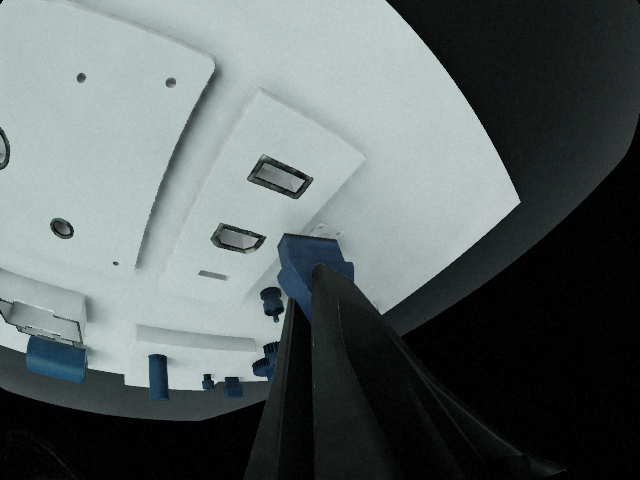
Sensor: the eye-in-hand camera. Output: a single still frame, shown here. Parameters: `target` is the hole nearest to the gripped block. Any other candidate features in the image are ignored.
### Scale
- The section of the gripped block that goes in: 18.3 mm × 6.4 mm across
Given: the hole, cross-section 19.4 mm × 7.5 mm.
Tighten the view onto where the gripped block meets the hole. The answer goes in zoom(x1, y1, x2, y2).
zoom(190, 110, 370, 290)
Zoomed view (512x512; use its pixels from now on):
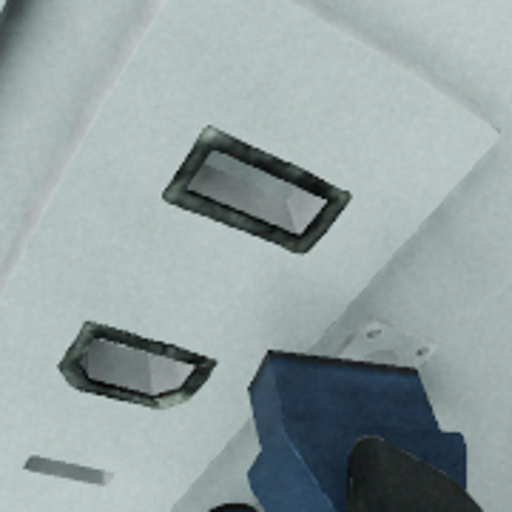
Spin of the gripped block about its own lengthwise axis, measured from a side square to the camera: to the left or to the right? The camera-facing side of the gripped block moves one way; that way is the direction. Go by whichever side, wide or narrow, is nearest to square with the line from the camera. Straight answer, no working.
Right
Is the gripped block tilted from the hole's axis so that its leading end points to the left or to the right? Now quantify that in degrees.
Right, 1°
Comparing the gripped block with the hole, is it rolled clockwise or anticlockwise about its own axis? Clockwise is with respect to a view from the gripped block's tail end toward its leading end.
Anticlockwise
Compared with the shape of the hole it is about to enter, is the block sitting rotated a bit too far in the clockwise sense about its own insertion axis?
No
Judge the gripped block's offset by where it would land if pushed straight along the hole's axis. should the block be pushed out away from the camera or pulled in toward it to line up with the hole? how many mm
pulled in toward the camera, 3 mm
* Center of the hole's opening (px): (259, 197)
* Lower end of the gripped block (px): (334, 378)
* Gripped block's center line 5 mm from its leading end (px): (345, 414)
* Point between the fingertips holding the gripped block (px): (378, 489)
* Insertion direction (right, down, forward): [-0.27, -0.74, 0.62]
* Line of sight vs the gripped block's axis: 53°
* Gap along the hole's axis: 31 mm
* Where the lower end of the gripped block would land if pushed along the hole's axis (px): (280, 211)
